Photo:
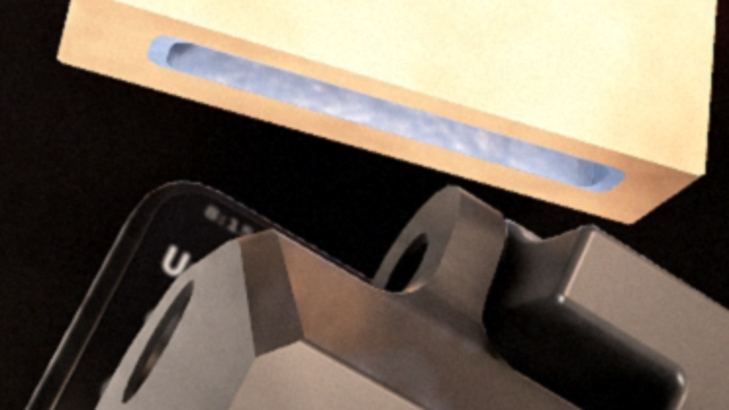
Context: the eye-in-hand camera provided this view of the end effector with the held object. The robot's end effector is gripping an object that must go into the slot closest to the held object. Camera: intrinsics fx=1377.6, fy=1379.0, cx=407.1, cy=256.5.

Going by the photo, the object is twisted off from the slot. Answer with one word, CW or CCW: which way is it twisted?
CW
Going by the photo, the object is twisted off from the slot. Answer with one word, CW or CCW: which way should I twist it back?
CCW
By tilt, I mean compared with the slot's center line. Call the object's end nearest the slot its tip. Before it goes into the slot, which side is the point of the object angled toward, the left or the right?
It's angled toward the right.
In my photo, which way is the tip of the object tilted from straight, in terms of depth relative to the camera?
Away from the camera
